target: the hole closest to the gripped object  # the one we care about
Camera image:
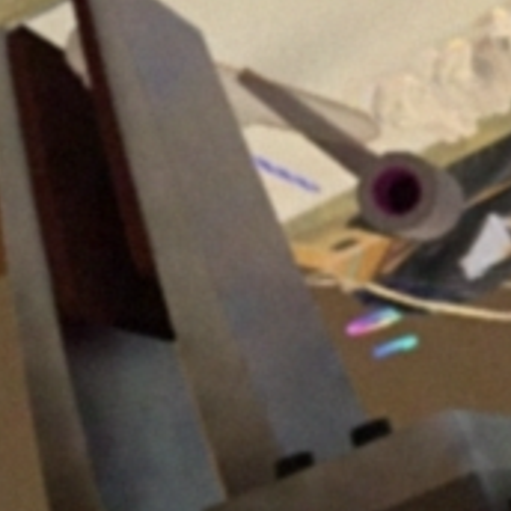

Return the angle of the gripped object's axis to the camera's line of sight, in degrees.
18 degrees
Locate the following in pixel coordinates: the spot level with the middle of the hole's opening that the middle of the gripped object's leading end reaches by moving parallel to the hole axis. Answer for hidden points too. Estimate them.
(389, 141)
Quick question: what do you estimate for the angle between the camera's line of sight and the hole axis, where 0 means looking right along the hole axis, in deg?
13 degrees
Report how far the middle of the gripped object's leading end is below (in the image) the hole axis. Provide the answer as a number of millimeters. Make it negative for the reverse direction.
-13.6
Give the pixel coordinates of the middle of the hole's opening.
(396, 191)
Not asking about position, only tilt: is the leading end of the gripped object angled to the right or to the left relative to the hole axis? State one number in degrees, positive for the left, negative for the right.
-4
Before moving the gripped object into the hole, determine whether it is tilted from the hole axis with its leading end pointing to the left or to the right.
Right
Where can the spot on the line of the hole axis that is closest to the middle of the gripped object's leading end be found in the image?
(381, 185)
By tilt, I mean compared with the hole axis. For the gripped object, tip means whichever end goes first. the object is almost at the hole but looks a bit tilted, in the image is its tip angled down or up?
its tip is angled up.
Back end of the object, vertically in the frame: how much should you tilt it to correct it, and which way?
3°, up
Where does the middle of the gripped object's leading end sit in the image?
(374, 132)
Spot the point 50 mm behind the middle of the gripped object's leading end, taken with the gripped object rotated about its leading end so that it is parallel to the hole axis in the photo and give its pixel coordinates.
(316, 97)
